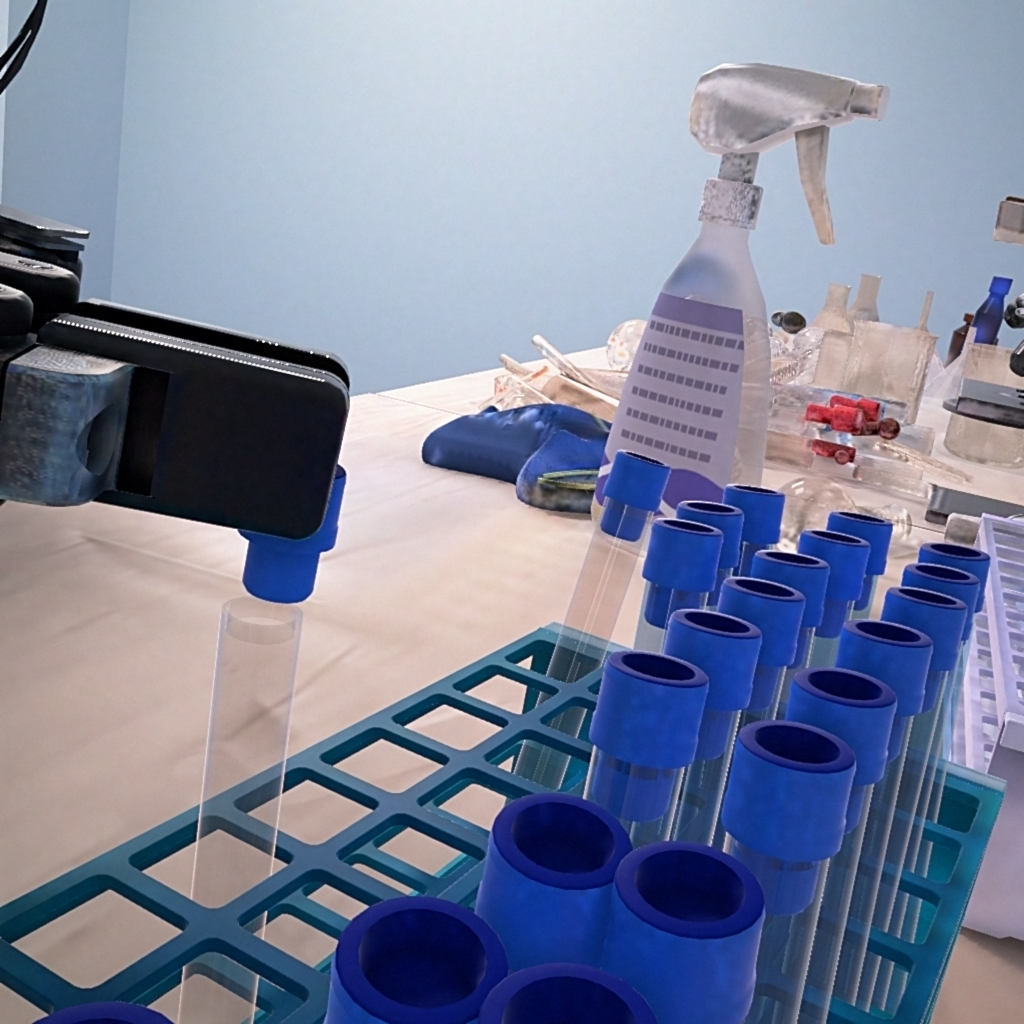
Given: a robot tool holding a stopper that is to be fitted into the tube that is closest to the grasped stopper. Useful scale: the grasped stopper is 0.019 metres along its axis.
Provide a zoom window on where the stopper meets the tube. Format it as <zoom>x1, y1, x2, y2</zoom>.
<zoom>220, 510, 370, 660</zoom>
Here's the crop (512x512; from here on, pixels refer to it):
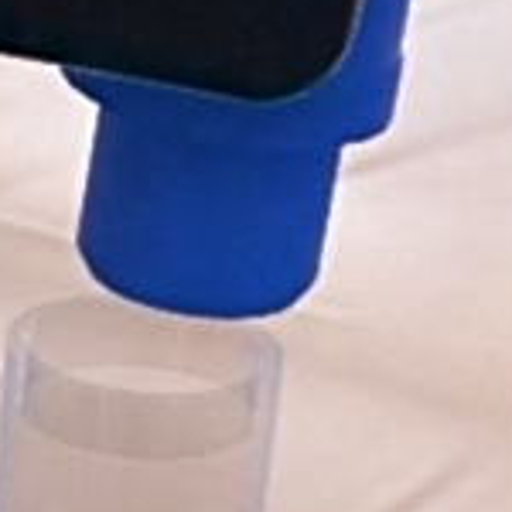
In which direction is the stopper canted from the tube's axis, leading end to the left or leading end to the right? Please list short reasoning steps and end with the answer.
Leading end at (193, 277)
10 mm back along its center line: (234, 50)
If it were straight, that would be at (219, 48)
The difference has a component of 15.5 px to the right
At about 25.08 px/mm, that's 15.5 / 25.08 = 0.6 mm
Its upper end leans asin(0.6 / 10) = 3° that way, so its leading end points to the left
So: left
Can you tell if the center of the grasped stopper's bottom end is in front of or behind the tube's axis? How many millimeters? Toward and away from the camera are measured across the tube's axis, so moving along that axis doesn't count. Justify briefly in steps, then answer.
Leading end at (193, 277), tube at (146, 347)
Gap along the axis ≈ 4.6 mm
Pushed straight in, it lands at (182, 381)
Its miss has a component of 30.4 px toward the viewer
Scale that way ≈ 9.06 px/mm
Offset = 30.4 / 9.06 = 3.4 mm
So: in front, 3.4 mm
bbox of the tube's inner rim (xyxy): [26, 303, 263, 393]
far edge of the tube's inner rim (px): (151, 304)
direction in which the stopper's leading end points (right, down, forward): [-0.22, 0.94, 0.26]
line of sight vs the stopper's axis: 69°
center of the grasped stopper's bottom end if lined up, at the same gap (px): (157, 245)
